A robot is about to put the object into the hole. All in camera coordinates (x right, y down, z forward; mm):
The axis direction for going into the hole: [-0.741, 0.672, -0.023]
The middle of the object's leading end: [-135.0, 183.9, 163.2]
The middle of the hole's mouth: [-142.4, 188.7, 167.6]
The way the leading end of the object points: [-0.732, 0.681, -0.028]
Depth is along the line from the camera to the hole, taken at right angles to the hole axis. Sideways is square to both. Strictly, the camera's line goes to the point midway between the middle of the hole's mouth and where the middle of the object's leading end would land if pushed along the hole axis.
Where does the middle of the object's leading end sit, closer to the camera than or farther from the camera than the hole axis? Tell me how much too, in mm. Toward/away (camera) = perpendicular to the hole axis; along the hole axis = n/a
Closer, 4 mm
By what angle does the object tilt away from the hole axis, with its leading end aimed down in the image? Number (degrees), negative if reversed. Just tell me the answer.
1
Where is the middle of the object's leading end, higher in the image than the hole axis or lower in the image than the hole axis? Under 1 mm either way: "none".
Lower
